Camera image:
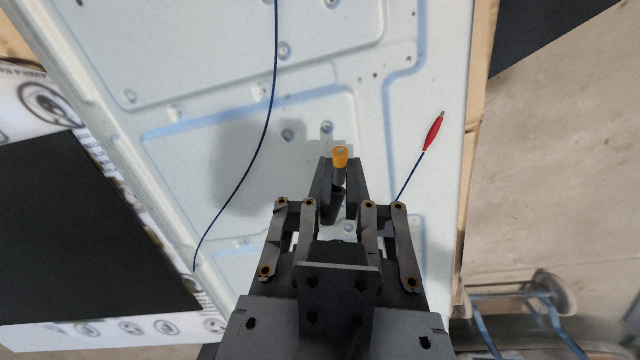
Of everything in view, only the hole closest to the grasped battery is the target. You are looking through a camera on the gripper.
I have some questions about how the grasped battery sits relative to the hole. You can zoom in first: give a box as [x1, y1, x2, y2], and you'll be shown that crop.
[280, 120, 380, 220]
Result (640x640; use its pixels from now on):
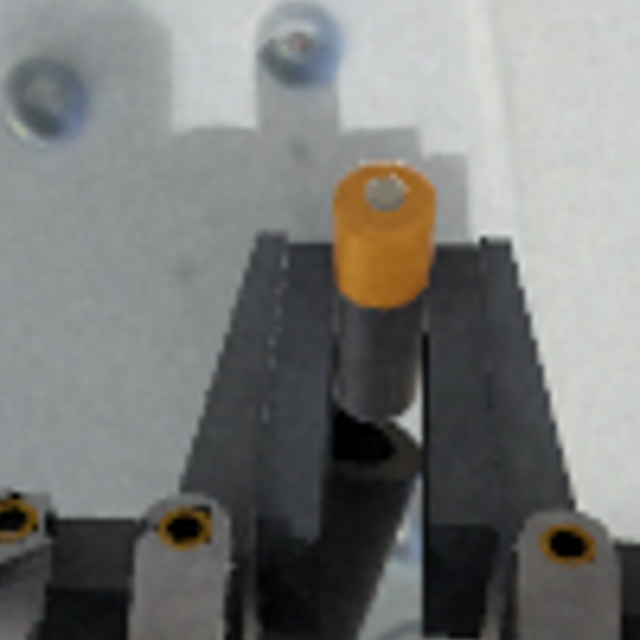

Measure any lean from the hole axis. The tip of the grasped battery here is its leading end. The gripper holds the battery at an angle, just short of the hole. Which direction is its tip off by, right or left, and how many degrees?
Right, 9 degrees

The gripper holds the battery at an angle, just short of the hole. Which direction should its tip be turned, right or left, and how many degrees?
Left, 9 degrees

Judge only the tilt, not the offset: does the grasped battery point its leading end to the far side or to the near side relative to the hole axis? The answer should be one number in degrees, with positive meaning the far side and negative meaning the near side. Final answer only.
35

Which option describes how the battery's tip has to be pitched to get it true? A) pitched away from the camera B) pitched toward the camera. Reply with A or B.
B

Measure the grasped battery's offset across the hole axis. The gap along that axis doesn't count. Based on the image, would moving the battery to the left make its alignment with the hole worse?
No

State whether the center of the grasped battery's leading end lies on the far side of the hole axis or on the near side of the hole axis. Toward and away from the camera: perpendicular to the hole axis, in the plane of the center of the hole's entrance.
Far side

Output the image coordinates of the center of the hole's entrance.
(345, 436)

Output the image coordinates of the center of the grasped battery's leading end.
(376, 390)

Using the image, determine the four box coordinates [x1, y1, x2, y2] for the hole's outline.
[295, 409, 394, 464]

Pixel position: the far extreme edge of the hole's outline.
(352, 415)

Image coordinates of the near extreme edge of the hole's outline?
(337, 459)

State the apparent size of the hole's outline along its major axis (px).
104

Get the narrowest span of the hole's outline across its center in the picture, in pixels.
47

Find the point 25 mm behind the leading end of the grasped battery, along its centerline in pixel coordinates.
(380, 302)

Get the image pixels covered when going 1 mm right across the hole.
6.2

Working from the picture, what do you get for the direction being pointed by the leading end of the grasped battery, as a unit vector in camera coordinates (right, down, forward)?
[0.06, 0.54, 0.84]

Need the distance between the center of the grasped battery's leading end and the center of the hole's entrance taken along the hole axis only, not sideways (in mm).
4.6

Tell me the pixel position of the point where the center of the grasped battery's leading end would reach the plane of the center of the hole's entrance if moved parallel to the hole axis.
(368, 413)

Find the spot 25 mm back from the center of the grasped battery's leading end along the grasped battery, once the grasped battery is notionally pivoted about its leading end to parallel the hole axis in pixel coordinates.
(423, 254)
